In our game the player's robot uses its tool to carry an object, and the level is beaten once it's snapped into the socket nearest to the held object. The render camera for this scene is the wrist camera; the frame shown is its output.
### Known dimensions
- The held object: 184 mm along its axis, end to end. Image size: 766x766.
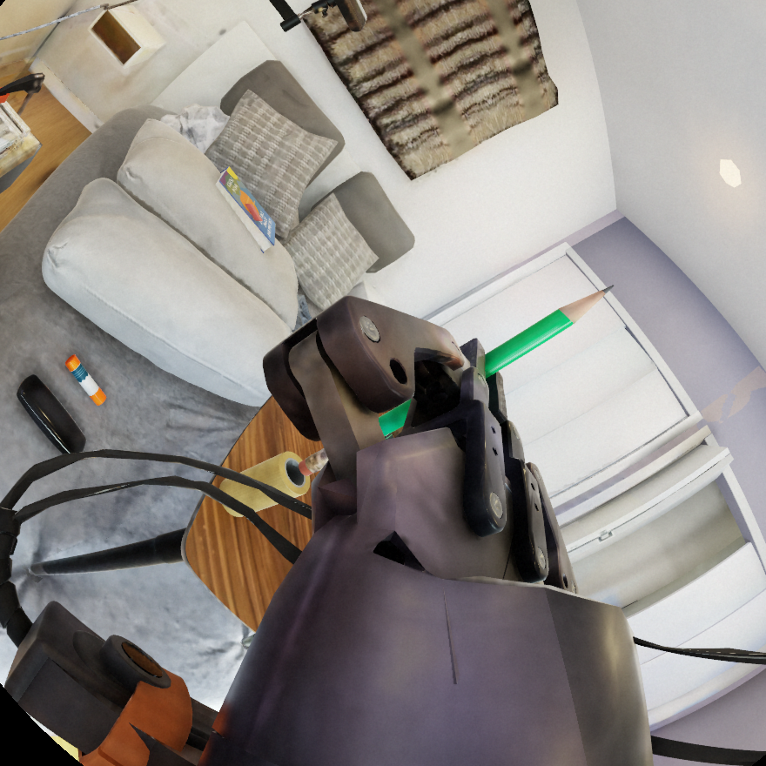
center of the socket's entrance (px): (295, 472)
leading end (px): (303, 469)
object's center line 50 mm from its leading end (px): (372, 430)
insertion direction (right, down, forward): [-0.87, 0.46, 0.19]
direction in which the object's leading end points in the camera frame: [-0.82, 0.53, 0.23]
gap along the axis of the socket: 6 mm
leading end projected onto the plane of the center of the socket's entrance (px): (295, 472)
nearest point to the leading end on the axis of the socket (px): (303, 469)
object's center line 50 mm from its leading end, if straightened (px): (377, 436)
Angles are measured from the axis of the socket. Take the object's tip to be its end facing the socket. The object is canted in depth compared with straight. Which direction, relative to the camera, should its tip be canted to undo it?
Toward the camera
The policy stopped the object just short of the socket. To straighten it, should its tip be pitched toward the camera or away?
Its tip should be pitched toward the camera.
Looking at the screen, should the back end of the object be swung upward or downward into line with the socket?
downward
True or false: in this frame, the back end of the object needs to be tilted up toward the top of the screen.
False
